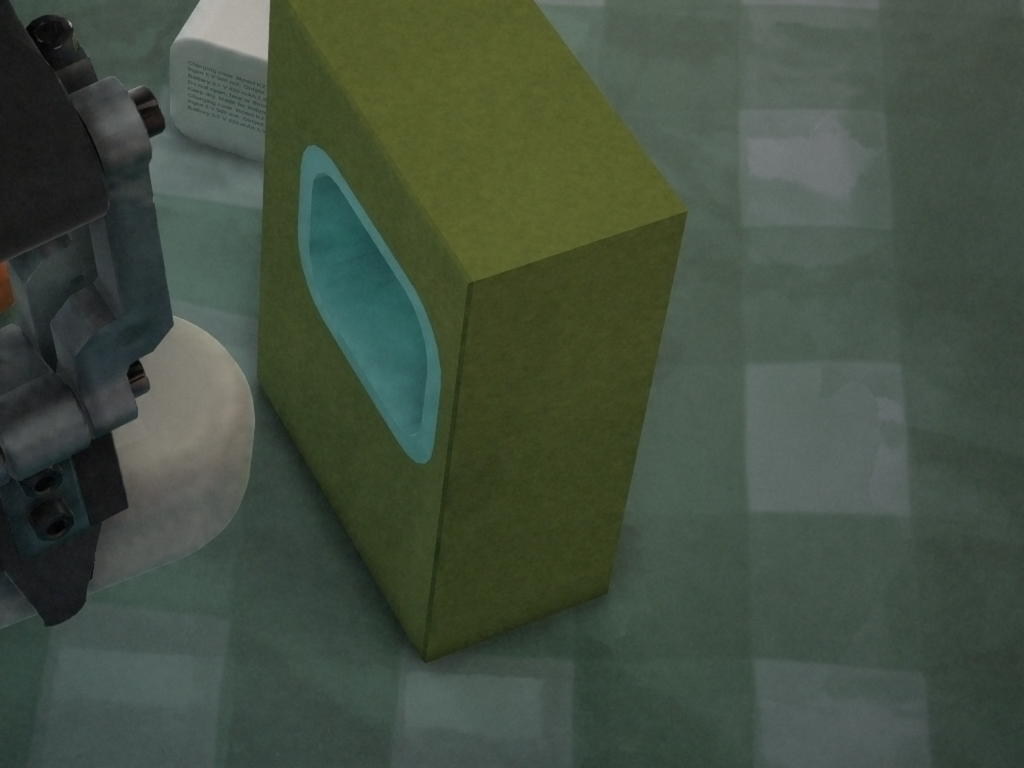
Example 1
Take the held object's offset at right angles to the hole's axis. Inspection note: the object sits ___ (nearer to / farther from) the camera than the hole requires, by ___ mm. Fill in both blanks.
Nearer to, 28 mm
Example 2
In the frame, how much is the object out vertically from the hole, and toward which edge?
7 mm, toward the bottom edge
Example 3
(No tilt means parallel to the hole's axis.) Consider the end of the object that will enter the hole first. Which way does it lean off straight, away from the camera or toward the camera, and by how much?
Away from the camera, 4.7°
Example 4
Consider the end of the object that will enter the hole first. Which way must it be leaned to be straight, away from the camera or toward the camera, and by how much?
Toward the camera, 4.7°
